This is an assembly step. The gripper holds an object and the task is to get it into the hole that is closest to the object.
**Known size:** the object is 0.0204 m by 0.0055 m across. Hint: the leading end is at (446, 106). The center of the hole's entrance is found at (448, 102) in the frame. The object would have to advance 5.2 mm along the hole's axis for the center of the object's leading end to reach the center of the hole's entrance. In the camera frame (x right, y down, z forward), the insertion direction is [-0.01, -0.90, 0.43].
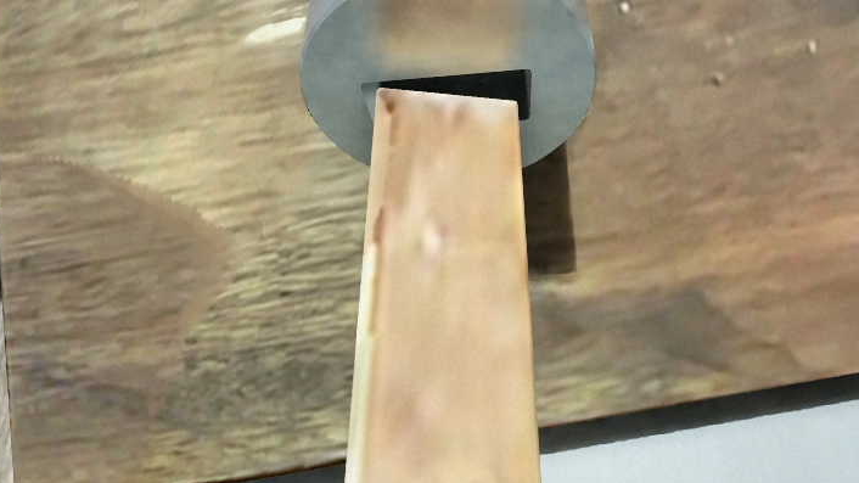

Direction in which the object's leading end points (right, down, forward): [0.00, -0.91, 0.42]
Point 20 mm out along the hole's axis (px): (448, 209)
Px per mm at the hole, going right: 6.2
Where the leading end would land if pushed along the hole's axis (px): (446, 79)
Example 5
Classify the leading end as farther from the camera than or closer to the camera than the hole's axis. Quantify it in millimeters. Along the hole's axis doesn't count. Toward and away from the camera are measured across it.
Closer, 4.9 mm
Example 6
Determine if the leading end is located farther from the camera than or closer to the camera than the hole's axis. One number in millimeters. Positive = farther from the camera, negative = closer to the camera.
-4.9
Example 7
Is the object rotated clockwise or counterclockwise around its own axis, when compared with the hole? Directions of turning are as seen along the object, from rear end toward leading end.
Clockwise
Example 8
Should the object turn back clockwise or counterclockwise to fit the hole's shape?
counterclockwise
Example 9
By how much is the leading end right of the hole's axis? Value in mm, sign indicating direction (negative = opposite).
-0.3
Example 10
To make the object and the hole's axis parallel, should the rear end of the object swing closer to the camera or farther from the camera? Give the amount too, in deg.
Closer, 1 degree
